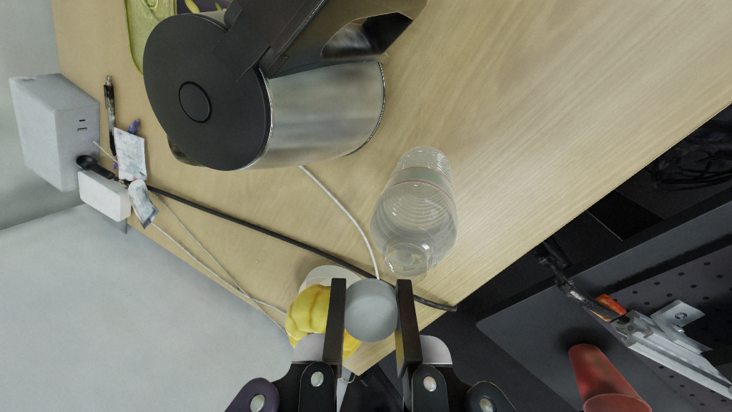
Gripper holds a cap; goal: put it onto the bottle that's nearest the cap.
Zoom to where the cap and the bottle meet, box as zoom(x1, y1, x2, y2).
zoom(320, 210, 470, 360)
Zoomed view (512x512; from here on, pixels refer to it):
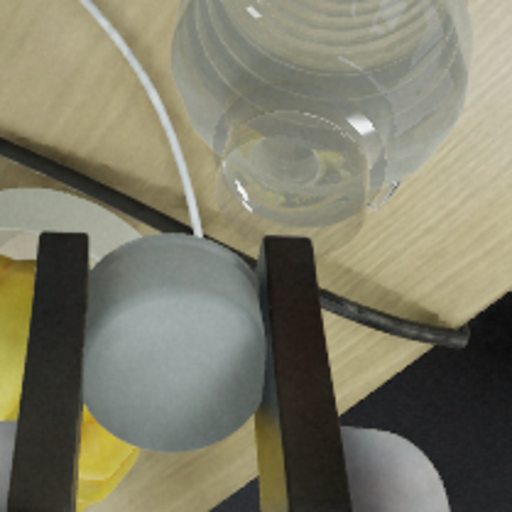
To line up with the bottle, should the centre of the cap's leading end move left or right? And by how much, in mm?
right, 13.5 mm
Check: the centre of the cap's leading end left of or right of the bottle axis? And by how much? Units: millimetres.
left, 13.5 mm
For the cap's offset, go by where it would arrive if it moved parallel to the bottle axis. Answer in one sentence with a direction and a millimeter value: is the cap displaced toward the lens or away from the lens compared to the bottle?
It is displaced 10.0 mm away from the lens.
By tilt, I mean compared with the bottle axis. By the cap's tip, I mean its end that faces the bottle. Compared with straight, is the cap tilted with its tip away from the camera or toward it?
It's tilted with its tip away from the camera.
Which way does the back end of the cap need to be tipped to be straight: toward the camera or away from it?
The back end needs to be tipped away from the camera.
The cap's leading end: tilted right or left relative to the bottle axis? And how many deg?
left, 14 degrees
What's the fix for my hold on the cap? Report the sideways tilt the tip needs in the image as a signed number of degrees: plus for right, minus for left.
14°
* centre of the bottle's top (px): [294, 171]
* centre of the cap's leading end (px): [170, 318]
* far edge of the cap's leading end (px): [156, 399]
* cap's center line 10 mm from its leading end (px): [172, 364]
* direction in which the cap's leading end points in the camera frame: [-0.01, -0.25, 0.97]
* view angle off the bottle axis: 38 degrees
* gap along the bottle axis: 29.5 mm
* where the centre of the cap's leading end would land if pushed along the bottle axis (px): [210, 193]
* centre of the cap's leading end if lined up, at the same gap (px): [271, 299]
